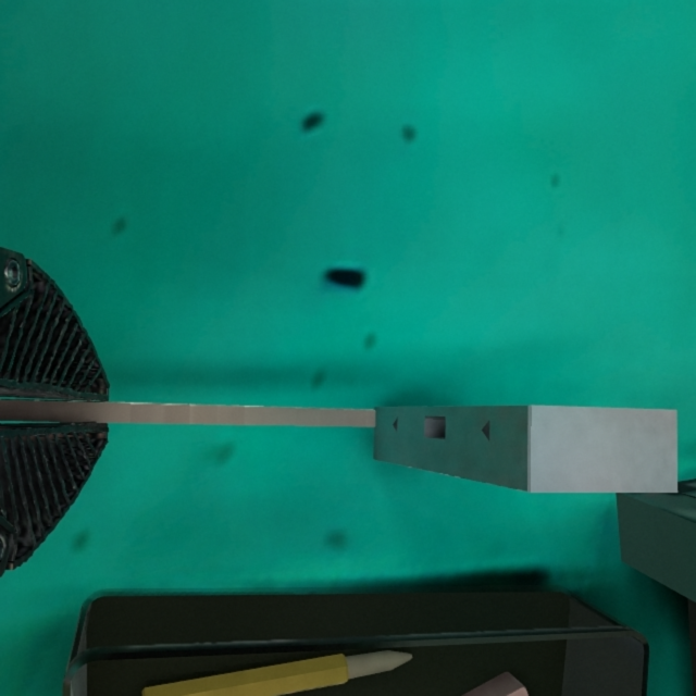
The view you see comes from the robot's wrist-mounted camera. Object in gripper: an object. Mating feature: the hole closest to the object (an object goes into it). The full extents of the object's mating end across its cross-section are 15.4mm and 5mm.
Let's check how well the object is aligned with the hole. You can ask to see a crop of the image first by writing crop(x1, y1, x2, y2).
crop(160, 220, 540, 600)
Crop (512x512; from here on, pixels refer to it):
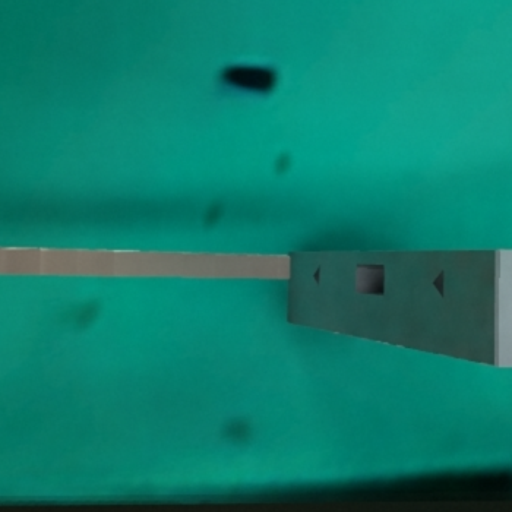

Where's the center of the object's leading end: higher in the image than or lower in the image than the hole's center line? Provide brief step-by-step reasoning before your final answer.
Leading end at (275,266), hole at (369,279)
Gap along the axis ≈ 23.1 mm
Pushed straight in, it lands at (374,269)
Its miss has a component of 10.2 px up in the image
Scale that way ≈ 4.46 px/mm
Offset = 10.2 / 4.46 = 2.3 mm
Answer: Higher

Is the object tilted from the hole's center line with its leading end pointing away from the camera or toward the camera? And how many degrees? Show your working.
If it were straight, the object would be seen about 73° from end-on
It's seen about 60° from end-on
Its rear end leans 73 - 60 = 13° toward the camera, so its leading end points away from the camera
Answer: Away, 13°

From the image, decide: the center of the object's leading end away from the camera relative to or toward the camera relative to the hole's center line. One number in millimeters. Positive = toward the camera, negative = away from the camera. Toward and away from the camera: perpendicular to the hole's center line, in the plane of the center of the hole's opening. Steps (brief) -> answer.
Leading end at (275,266), hole at (369,279)
Gap along the axis ≈ 23.1 mm
Pushed straight in, it lands at (374,269)
Its miss has a component of 4.3 px toward the camera
Scale that way ≈ 1.66 px/mm
Offset = 4.3 / 1.66 = 2.6 mm
Answer: 2.6

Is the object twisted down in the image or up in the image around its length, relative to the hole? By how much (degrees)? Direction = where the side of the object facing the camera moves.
0°

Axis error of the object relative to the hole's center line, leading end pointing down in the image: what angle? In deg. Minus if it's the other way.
0

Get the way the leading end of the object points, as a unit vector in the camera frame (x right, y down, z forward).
[0.88, 0.06, 0.47]

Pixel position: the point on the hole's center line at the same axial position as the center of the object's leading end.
(271,276)
